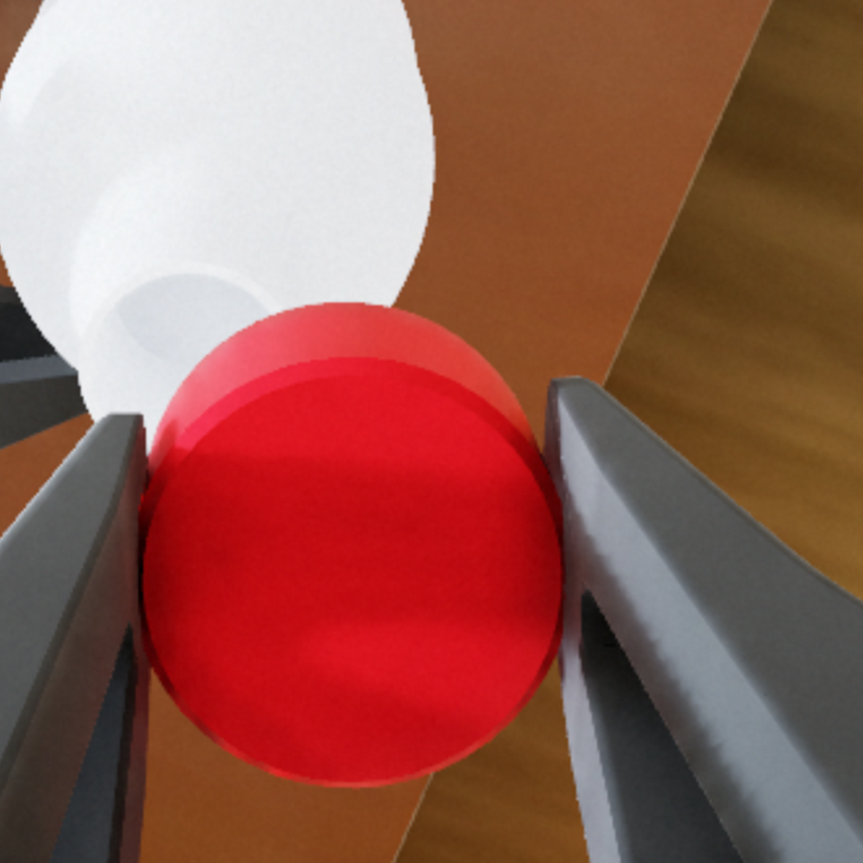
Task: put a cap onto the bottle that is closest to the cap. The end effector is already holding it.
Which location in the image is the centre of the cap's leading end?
x=343, y=495

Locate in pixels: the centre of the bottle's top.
x=189, y=368

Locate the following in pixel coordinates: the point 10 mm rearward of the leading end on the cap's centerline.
x=348, y=548

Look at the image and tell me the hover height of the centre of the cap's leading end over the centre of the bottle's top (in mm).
49.3

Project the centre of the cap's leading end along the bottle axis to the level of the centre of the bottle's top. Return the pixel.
x=319, y=289

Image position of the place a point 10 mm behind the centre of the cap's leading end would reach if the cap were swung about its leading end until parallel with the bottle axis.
x=350, y=559

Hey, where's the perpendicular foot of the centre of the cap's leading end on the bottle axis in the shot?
x=160, y=604

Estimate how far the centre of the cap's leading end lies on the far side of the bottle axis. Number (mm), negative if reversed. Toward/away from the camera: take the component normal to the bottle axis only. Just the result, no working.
-9.3

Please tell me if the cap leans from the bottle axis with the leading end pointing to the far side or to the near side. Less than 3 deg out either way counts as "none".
Far side

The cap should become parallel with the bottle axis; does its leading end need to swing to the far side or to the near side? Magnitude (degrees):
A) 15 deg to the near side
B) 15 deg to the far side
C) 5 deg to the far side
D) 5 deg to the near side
D

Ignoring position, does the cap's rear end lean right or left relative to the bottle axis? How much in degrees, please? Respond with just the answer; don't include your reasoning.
1 deg left
